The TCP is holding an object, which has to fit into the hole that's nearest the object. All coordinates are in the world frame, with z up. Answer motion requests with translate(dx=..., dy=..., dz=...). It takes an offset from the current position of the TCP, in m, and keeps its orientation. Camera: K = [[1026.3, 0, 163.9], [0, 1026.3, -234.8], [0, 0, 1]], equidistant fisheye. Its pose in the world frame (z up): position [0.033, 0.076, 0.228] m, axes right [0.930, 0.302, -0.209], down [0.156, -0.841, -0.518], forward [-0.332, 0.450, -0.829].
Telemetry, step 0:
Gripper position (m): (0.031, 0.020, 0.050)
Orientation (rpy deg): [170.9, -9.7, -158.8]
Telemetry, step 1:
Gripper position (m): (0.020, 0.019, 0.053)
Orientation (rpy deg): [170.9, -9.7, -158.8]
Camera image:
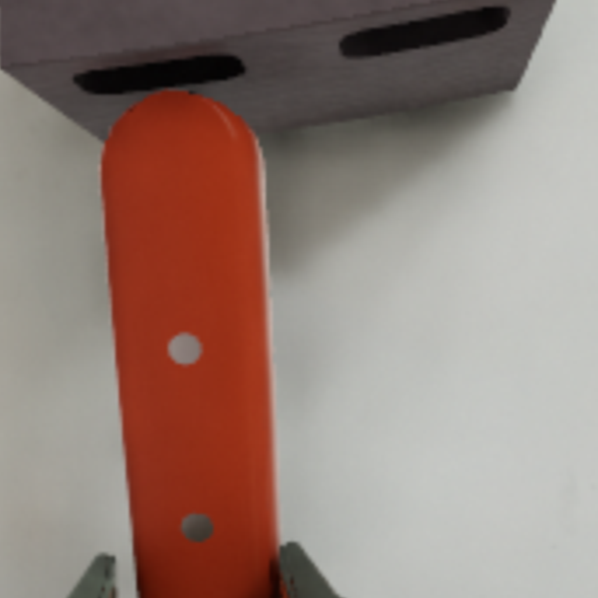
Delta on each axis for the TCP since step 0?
(-0.011, -0.001, 0.003)
